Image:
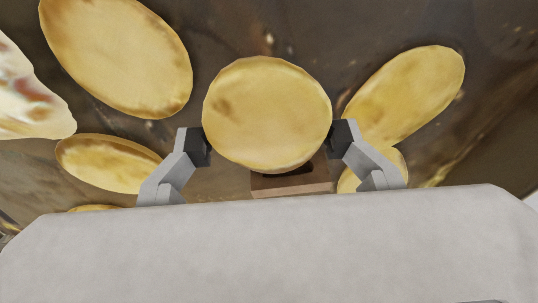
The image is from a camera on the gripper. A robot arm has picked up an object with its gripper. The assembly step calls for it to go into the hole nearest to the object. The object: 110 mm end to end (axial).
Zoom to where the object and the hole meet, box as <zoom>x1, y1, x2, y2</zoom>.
<zoom>160, 0, 380, 220</zoom>
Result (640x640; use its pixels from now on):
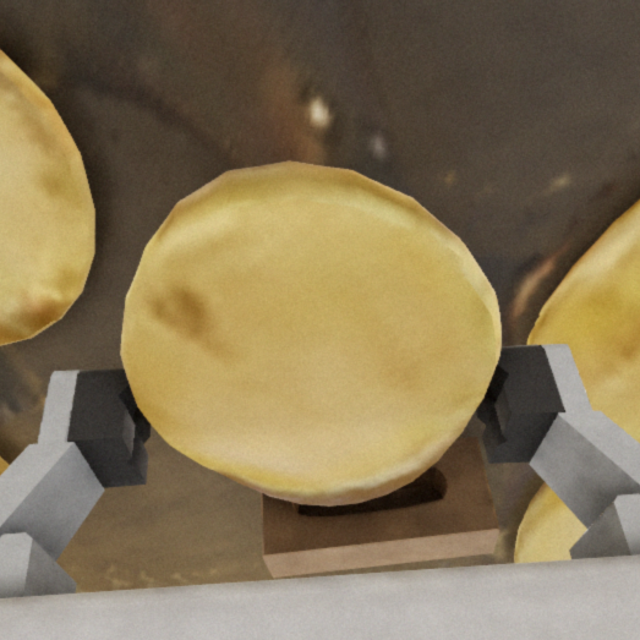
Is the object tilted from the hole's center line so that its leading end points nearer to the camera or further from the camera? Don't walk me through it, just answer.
further
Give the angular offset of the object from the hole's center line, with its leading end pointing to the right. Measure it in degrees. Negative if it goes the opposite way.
0.0
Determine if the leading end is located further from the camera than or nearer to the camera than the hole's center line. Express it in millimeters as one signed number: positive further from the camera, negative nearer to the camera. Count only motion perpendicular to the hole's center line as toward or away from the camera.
-0.5
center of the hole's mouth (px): (368, 492)
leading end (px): (342, 495)
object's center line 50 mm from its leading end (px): (324, 409)
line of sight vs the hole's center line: 27.3 degrees
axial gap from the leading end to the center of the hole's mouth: 1.3 mm
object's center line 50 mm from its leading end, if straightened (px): (321, 387)
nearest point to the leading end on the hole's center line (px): (368, 489)
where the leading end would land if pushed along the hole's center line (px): (343, 497)
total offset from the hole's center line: 7.1 mm
